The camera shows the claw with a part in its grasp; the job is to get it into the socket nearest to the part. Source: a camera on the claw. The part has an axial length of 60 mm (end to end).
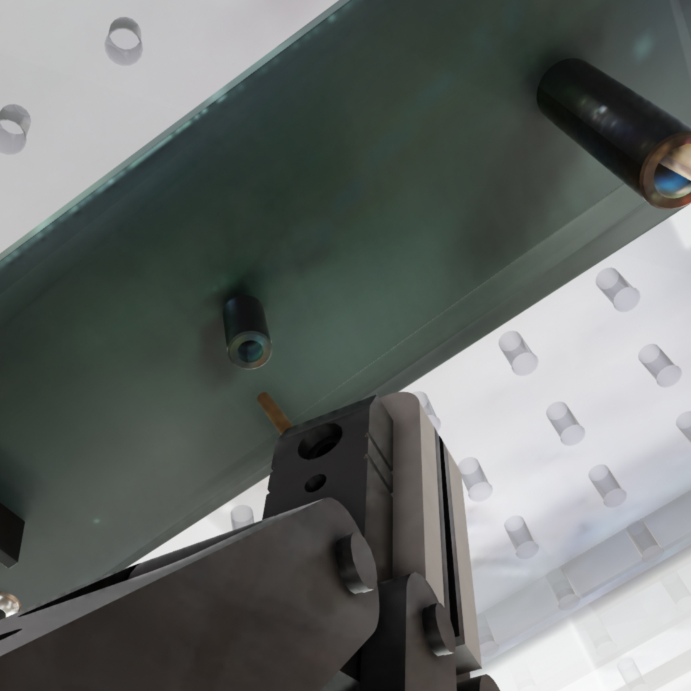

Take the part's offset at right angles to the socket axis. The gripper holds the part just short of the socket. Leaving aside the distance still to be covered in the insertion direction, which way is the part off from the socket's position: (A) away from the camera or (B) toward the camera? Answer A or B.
A
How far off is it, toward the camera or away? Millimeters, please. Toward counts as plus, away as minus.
-7.4 mm
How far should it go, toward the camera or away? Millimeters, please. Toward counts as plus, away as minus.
+7.4 mm
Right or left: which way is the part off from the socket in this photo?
It's off to the right.
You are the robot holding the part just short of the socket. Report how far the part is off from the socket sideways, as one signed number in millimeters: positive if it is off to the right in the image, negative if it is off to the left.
+0.8 mm
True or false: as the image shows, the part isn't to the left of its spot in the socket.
True
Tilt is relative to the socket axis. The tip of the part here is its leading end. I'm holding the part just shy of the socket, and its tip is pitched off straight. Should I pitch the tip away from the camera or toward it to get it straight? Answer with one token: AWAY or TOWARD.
TOWARD
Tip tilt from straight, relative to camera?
8° away from the camera.
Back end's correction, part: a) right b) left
b
